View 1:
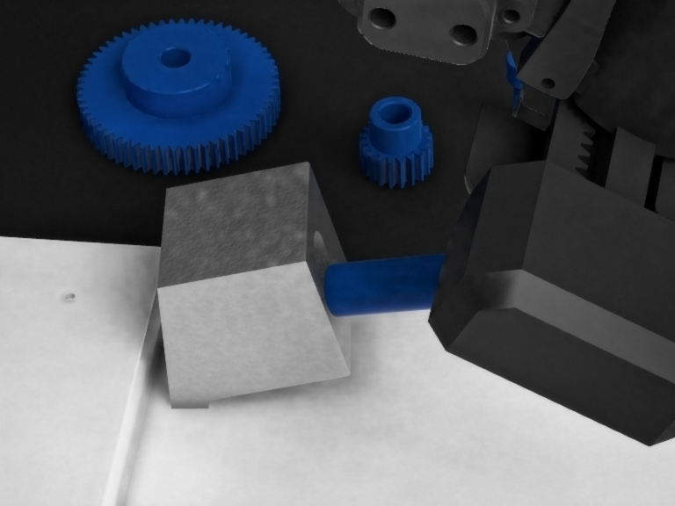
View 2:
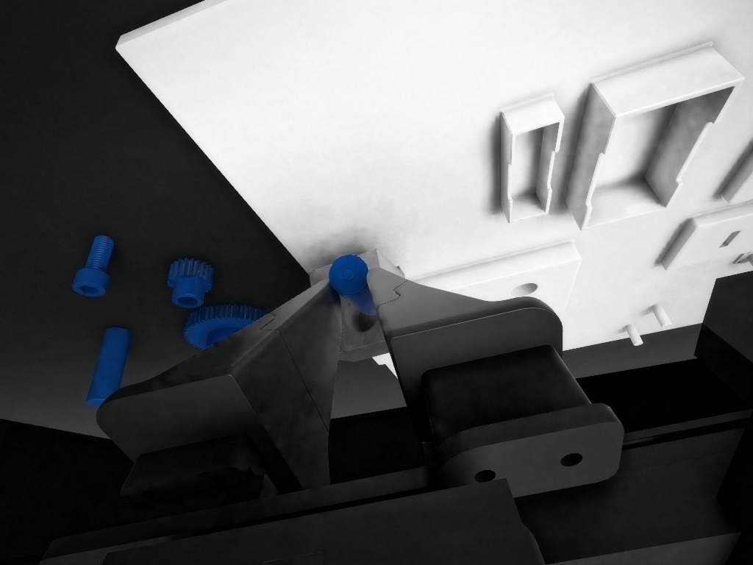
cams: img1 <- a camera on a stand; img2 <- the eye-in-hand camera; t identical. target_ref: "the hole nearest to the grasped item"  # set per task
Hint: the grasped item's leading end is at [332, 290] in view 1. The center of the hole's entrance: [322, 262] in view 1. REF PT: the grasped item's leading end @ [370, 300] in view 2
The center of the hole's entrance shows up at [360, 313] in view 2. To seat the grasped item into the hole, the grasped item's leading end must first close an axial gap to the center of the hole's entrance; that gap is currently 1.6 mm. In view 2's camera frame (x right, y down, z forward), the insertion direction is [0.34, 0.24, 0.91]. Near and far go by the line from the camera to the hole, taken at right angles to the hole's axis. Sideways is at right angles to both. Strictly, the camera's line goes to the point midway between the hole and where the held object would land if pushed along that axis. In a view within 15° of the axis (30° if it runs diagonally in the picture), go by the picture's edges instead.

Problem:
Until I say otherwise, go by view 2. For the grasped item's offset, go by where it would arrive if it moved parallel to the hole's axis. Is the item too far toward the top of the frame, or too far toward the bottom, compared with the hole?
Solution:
Too far toward the top
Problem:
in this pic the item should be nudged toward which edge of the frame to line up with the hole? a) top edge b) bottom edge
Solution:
b
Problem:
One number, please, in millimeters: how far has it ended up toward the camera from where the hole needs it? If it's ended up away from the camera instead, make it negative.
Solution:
+2 mm
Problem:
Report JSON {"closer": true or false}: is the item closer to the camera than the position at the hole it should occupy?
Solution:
{"closer": true}
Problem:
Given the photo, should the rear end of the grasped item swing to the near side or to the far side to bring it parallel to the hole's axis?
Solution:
Far side
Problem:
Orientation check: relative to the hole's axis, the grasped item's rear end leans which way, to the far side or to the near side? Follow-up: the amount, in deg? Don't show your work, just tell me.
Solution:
Near side, 11°
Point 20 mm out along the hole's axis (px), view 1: [395, 249]
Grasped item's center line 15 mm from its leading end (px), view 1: [384, 286]
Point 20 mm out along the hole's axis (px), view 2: [343, 306]
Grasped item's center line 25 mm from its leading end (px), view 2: [361, 289]
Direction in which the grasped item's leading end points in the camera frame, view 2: [0.14, 0.23, 0.96]
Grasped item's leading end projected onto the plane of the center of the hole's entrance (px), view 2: [371, 301]
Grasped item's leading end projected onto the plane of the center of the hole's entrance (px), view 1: [326, 291]
